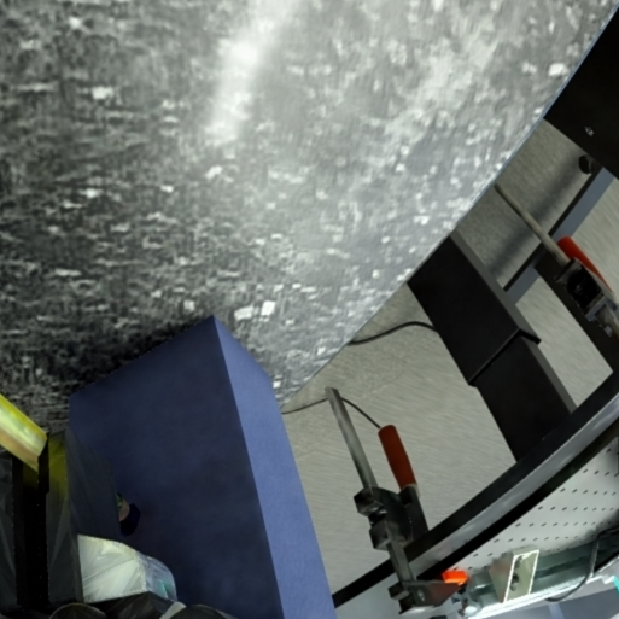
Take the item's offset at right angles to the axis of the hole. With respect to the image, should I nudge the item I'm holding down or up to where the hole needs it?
down

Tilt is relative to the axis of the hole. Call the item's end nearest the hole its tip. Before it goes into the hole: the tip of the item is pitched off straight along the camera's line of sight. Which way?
Away from the lens
